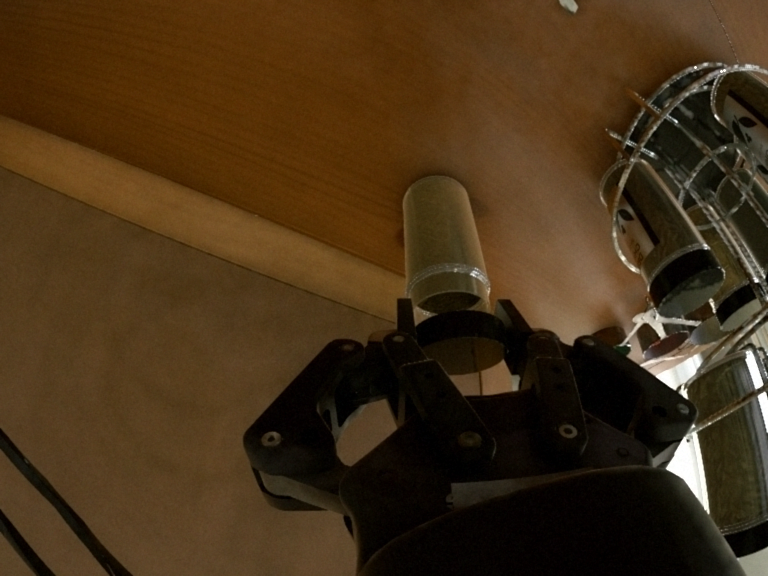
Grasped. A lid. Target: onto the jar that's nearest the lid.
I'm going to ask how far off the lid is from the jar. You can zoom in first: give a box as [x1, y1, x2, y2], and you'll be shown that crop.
[350, 230, 520, 400]
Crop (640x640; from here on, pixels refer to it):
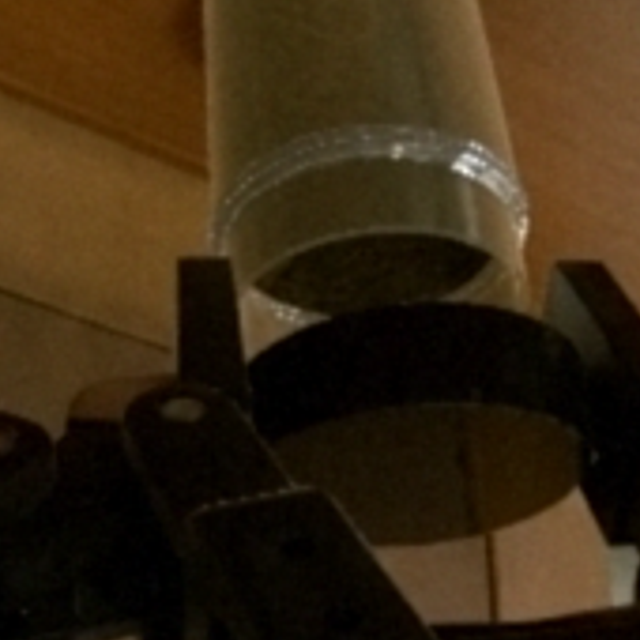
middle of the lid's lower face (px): [406, 394]
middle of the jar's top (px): [378, 319]
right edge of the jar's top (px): [531, 300]
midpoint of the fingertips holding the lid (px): [389, 328]
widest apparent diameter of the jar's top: 307 px
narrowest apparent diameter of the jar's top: 167 px
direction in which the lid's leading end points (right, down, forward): [0.02, -0.81, 0.58]
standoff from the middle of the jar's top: 11.5 mm
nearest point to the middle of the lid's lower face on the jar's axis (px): [386, 396]
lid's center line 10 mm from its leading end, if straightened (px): [414, 465]
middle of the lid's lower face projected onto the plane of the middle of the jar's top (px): [397, 317]

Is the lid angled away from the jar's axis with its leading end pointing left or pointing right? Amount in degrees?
1° right

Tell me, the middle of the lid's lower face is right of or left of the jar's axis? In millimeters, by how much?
2.5 mm right

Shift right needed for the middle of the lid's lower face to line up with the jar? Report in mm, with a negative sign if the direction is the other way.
-2.5

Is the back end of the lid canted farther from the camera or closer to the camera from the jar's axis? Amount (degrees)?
2° farther

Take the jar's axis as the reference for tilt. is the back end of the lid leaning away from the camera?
yes
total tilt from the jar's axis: 2°
